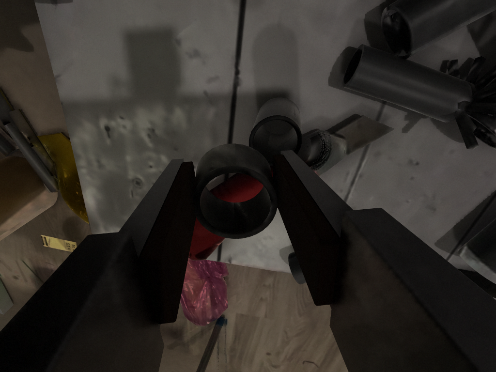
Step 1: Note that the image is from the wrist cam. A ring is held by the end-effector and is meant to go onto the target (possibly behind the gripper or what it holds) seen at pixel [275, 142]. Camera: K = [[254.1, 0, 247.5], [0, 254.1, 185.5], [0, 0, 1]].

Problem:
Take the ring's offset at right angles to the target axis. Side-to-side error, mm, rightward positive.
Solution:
-13.9 mm

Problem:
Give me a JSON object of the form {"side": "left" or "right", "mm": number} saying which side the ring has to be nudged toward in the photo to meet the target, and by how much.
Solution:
{"side": "right", "mm": 13.9}

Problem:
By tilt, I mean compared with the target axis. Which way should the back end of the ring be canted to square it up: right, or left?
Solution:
It should be canted left.

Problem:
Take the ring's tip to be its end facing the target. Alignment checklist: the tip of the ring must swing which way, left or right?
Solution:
right

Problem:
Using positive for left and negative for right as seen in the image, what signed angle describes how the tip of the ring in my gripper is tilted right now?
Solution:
10°

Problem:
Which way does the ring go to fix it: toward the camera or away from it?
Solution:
Toward the camera, 2.1 mm.

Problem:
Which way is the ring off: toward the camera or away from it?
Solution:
Away from the camera, 2.1 mm.

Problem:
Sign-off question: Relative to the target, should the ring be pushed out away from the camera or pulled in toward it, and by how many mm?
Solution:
In toward the camera, 2.1 mm
